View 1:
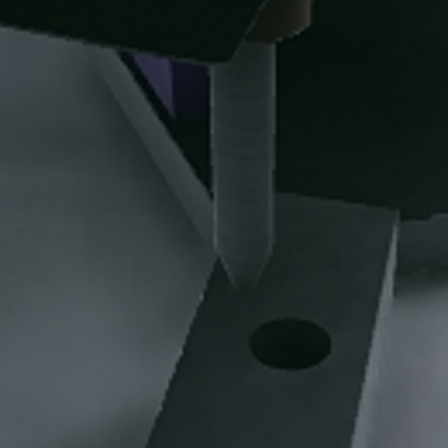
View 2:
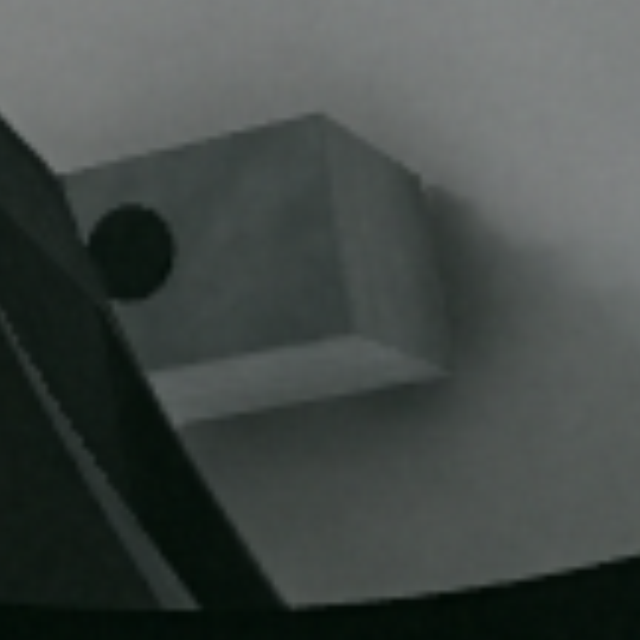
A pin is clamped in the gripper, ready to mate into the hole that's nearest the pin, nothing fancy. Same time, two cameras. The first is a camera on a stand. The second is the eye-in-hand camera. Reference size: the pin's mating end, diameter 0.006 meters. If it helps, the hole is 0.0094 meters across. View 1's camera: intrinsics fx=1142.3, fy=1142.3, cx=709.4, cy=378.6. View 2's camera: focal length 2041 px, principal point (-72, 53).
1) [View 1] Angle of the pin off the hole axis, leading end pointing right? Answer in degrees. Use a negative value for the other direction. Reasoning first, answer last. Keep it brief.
Leading end at (244, 287)
30 mm back along its center line: (242, 54)
If it were straight, that would be at (237, 52)
The difference has a component of 5.1 px right
At about 11.02 px/mm, that's 5.1 / 11.02 = 0.5 mm
Its tail end leans asin(0.5 / 30) = 1° that way, so its leading end points left
Answer: -1
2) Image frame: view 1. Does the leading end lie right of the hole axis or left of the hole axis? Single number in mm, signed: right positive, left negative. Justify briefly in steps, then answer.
Leading end at (244, 287), hole at (290, 343)
Gap along the axis ≈ 7.8 mm
Pushed straight in, it lands at (245, 337)
Its miss has a component of 44.9 px left
Scale that way ≈ 8.89 px/mm
Offset = 44.9 / 8.89 = 5.1 mm
Answer: -5.1
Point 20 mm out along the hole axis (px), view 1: (291, 208)
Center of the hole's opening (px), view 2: (129, 253)
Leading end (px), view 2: (102, 295)
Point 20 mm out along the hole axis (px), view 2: (38, 218)
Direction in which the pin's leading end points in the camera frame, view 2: [0.48, 0.25, 0.84]
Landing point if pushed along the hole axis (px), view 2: (136, 306)
